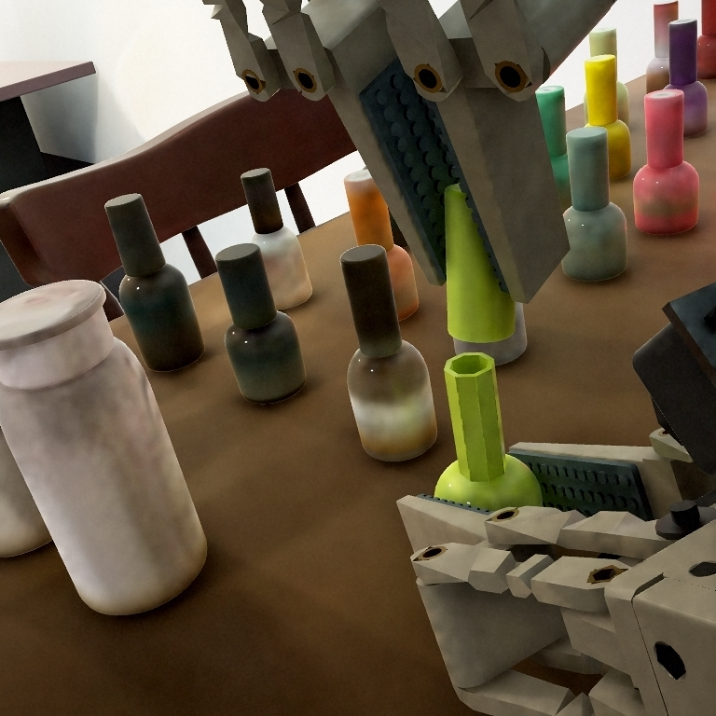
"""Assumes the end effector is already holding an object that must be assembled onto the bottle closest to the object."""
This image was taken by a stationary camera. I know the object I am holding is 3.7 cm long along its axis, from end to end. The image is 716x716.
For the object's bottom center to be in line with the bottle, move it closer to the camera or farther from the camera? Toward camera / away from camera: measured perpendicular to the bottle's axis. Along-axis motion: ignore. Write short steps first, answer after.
Bottom at (481, 332), bottle at (468, 364)
Gap along the axis ≈ 6.4 mm
Pushed straight on, it lands at (484, 354)
Its miss has a component of 7.8 px farther from the camera
Scale that way ≈ 1.94 px/mm
Offset = 7.8 / 1.94 = 4.0 mm
So: closer
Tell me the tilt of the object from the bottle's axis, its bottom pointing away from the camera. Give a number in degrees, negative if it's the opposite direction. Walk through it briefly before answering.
Bottom at (481, 332)
20 mm back along its center line: (481, 255)
If it were straight, that would be at (471, 259)
The difference has a component of 4.4 px farther from the camera
At about 1.6 px/mm, that's 4.4 / 1.6 = 2.8 mm
Its back end leans asin(2.8 / 20) = 8° that way, so its bottom points closer to the camera
So: -8
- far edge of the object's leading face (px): (478, 321)
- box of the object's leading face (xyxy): [448, 321, 514, 343]
